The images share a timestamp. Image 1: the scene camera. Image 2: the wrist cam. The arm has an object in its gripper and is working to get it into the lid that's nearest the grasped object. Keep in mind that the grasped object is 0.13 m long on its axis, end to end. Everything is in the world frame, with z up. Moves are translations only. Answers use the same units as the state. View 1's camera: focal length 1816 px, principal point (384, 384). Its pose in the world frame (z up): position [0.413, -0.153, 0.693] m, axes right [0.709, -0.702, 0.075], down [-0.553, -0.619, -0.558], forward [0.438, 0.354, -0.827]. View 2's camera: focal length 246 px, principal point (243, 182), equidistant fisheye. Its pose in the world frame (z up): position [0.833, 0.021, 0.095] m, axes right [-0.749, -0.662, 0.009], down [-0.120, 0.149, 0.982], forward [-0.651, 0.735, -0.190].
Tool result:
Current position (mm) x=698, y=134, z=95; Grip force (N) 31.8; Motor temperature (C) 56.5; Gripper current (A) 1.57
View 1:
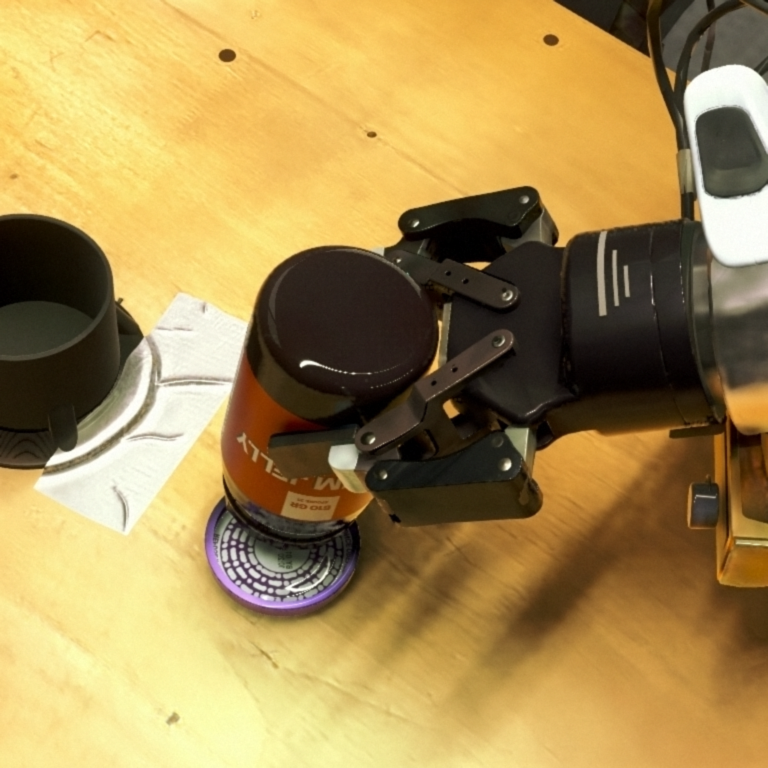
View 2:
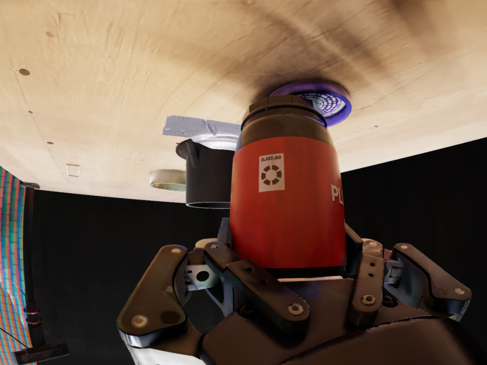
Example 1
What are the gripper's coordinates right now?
x=698, y=134, z=95
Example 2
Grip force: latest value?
31.8 N
